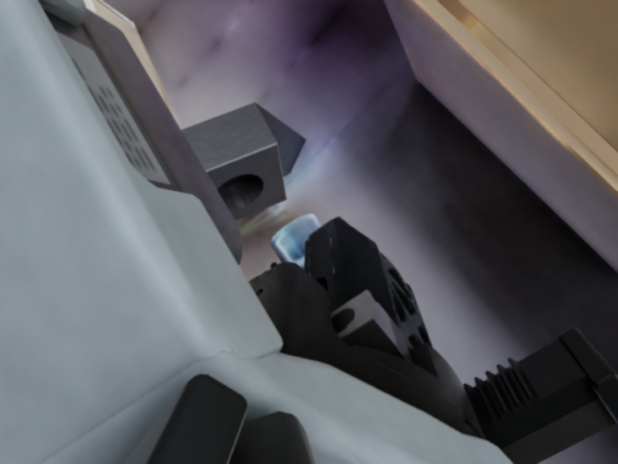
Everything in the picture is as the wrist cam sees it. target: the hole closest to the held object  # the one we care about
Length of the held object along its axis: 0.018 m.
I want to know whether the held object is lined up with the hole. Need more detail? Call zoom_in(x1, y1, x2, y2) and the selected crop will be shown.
zoom_in(180, 80, 370, 270)
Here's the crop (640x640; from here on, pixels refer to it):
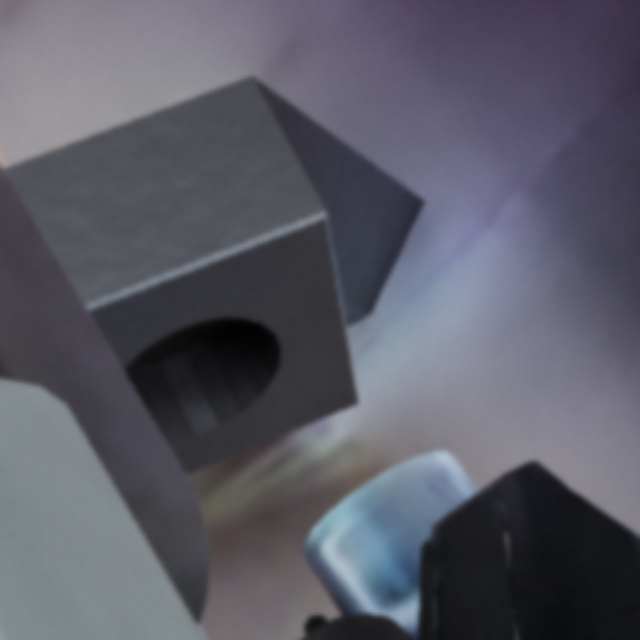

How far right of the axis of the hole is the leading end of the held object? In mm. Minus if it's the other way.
10.7

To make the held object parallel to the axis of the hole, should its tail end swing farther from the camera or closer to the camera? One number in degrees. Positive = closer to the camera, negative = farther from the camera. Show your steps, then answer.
If it were straight, the held object would be seen about 61° from end-on
It's seen about 73° from end-on
Its tail end leans 73 - 61 = 12° farther from the camera, so its leading end points closer to the camera
=> 12

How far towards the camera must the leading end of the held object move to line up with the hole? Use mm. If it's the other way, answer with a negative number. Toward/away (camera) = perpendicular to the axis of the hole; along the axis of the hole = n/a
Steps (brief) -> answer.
Leading end at [377, 506], hole at [195, 381]
Gap along the axis ≈ 25.7 mm
Pushed straight in, it lands at [277, 311]
Its miss has a component of 28.4 px closer to the camera
Scale that way ≈ 5.72 px/mm
Offset = 28.4 / 5.72 = 5.0 mm
=> -5.0

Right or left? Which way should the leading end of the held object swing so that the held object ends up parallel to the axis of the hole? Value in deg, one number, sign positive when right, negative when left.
8

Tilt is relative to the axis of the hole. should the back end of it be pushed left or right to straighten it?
left
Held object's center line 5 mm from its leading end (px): [406, 547]
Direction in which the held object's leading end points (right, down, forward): [-0.56, -0.78, 0.28]
